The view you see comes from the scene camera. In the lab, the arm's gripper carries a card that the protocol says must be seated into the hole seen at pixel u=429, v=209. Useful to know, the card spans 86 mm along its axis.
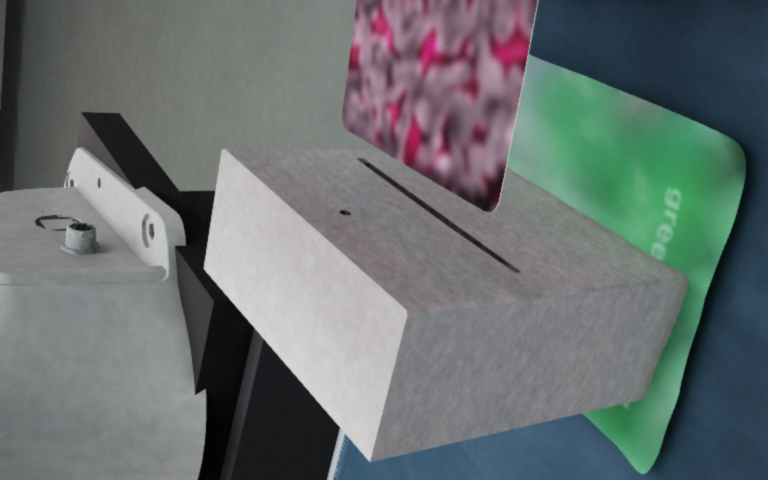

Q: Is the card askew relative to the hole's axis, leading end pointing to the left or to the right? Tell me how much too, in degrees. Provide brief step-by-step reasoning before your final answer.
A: Leading end at [409, 166]
30 mm back along its center line: [429, 21]
If it were straight, that would be at [443, 24]
The difference has a component of 14.0 px to the left
At about 5.12 px/mm, that's 14.0 / 5.12 = 2.7 mm
Its back end leans asin(2.7 / 30) = 5° that way, so its leading end points to the right
=> Right, 5°
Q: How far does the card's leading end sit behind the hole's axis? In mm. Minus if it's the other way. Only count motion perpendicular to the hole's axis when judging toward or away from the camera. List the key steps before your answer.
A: Leading end at [409, 166], hole at [429, 209]
Gap along the axis ≈ 15.9 mm
Pushed straight in, it lands at [393, 235]
Its miss has a component of 34.3 px toward the viewer
Scale that way ≈ 1.6 px/mm
Offset = 34.3 / 1.6 = 21.4 mm
=> -21.4
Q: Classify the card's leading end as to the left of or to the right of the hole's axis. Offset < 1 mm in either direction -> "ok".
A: Left
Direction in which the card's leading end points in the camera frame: [-0.12, 0.91, 0.39]
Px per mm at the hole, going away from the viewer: 1.5
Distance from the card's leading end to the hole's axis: 22.4 mm
